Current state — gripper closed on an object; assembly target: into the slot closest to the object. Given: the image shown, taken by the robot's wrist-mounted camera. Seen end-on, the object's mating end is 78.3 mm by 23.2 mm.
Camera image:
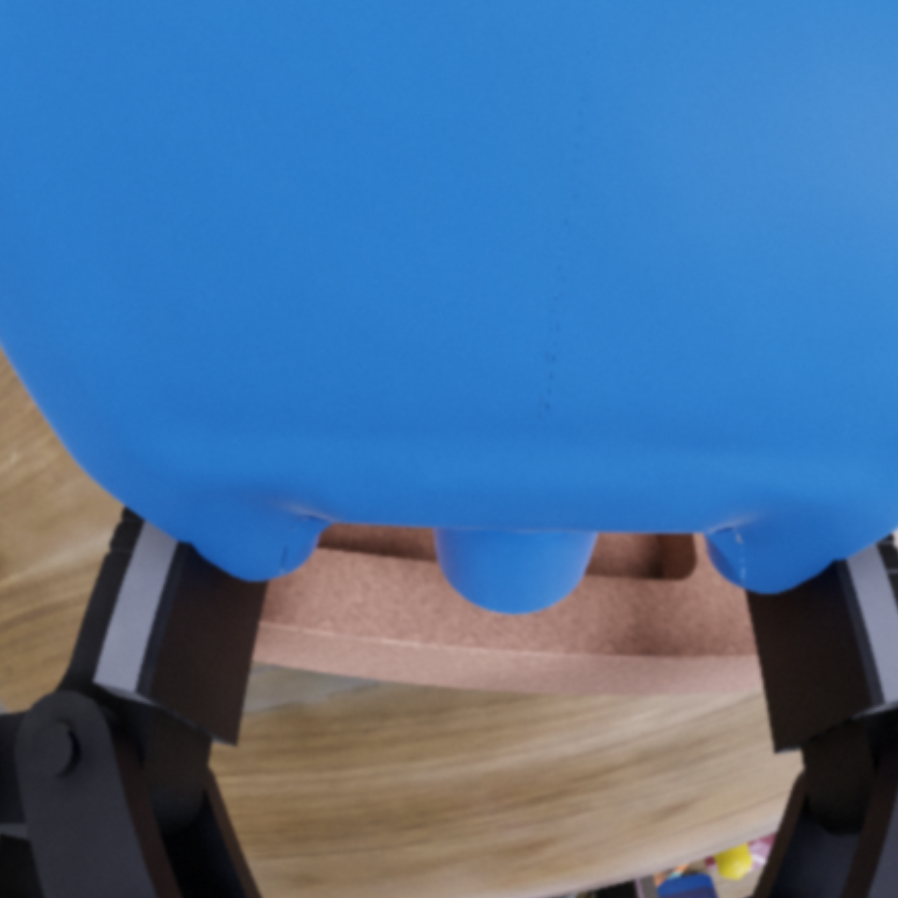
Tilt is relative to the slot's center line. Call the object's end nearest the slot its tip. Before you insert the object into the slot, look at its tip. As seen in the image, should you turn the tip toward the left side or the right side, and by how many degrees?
The left side, 5 degrees
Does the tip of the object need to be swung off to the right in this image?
No.
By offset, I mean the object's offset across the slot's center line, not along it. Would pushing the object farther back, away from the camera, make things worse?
No
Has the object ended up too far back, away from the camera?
No
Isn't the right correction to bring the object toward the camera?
No
